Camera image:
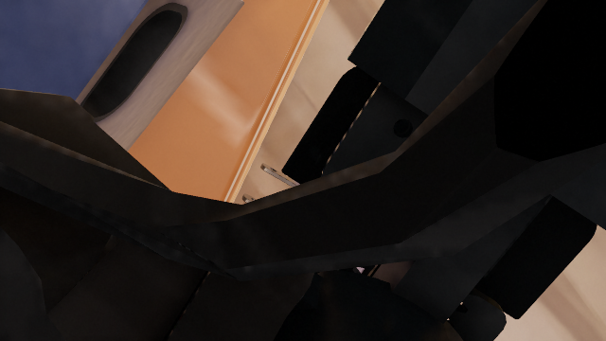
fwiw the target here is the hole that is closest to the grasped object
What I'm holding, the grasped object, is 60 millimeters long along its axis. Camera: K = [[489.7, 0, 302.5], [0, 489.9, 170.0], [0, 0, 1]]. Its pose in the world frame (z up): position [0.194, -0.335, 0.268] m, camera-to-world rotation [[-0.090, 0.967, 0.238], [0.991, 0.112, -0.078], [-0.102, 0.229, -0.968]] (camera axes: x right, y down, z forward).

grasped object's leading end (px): (251, 180)
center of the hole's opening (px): (133, 66)
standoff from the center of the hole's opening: 53 mm
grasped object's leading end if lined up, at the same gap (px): (257, 174)
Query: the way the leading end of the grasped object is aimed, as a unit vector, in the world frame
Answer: [-0.45, -0.88, 0.17]
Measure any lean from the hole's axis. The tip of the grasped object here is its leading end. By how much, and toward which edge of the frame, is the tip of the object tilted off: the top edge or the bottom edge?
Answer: 12° toward the bottom edge
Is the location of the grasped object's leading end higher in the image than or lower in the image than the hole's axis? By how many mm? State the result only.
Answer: lower, 3 mm
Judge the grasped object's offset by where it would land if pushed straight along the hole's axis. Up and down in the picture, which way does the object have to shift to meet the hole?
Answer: Up
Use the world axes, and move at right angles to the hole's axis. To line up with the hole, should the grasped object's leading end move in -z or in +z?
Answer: +z
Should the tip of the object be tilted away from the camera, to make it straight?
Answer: Yes
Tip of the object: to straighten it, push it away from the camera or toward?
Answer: Away
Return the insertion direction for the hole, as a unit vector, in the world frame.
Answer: [-0.59, -0.81, 0.00]
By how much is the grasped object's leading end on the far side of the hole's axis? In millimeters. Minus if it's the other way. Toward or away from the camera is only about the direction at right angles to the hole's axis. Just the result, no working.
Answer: 7
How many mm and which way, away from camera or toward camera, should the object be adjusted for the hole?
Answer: 7 mm toward the camera.
